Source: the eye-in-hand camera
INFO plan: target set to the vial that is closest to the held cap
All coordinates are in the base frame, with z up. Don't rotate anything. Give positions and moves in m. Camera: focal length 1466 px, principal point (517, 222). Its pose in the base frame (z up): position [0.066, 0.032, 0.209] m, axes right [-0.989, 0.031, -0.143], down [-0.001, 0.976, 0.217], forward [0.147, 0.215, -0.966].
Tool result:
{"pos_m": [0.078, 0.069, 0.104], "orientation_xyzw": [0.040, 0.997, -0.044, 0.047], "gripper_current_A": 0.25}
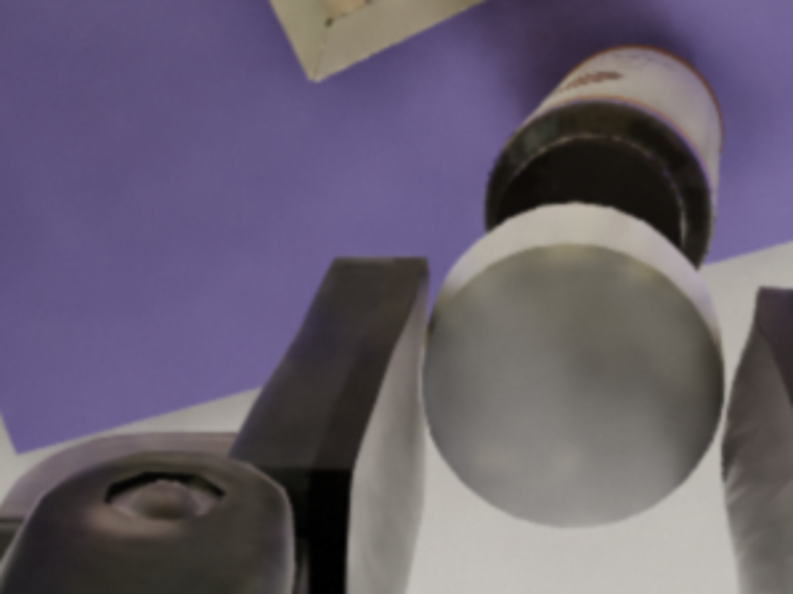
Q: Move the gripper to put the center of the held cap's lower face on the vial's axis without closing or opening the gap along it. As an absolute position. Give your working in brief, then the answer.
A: Now at [0.078, 0.069, 0.104]
Move by [0.002, -0.001, 0.000]
x: 0.078 + 0.002 = 0.080
y: 0.069 - 0.001 = 0.068
z: 0.104 + 0.000 = 0.104
Final answer: [0.080, 0.068, 0.104]
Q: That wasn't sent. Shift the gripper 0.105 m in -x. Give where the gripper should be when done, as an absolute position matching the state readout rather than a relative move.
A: [-0.027, 0.069, 0.104]
